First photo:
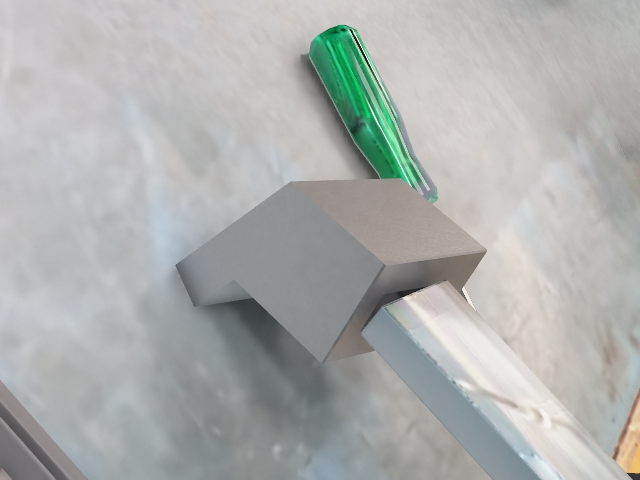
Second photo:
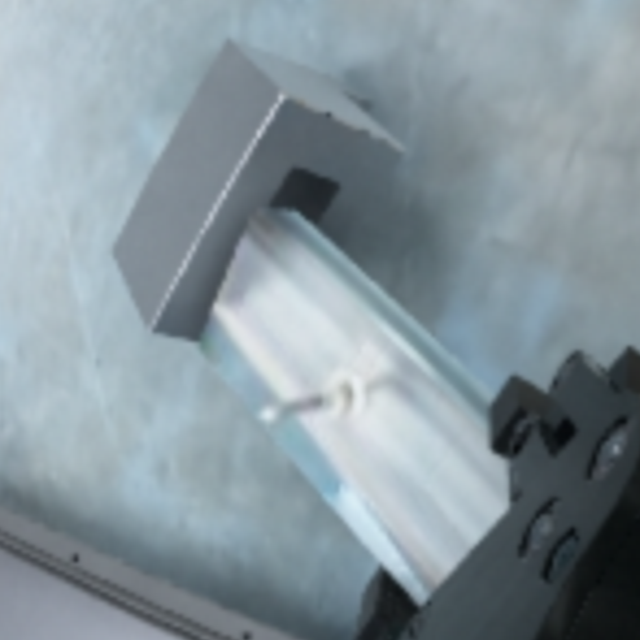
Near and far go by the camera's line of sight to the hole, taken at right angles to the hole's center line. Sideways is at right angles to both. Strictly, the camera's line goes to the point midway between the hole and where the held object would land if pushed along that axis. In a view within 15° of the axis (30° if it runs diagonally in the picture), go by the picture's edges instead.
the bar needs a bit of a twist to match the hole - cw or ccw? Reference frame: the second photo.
cw
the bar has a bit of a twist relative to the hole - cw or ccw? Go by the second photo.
ccw
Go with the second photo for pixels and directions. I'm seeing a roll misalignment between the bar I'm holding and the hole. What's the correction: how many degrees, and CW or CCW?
6° CW
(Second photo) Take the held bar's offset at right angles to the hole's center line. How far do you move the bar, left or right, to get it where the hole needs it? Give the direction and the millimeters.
9 mm right
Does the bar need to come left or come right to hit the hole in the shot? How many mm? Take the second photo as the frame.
Right, 9 mm
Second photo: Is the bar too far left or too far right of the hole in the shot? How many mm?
Left, 9 mm
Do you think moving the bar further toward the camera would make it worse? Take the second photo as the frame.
No
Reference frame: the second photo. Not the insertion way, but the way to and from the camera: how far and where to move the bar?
1 mm closer to the camera
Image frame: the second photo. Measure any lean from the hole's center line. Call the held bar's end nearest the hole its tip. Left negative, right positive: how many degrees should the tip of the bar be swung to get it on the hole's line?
7°
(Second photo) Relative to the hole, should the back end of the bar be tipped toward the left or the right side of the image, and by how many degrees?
Toward the left side, 7 degrees
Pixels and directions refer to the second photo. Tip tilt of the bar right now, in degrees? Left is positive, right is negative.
+7°
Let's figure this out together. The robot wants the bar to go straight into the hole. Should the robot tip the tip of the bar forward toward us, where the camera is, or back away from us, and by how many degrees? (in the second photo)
Back away from us, 5 degrees.
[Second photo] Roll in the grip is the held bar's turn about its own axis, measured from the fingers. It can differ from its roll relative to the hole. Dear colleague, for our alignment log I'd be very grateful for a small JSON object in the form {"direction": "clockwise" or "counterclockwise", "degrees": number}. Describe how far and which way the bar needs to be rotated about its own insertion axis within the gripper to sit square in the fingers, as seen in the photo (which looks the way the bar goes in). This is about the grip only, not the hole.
{"direction": "clockwise", "degrees": 6}
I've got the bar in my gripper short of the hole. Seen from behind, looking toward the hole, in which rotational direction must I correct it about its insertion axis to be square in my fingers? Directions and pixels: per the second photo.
Clockwise
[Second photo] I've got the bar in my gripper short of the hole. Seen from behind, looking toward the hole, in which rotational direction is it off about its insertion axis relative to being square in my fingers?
Counter-clockwise
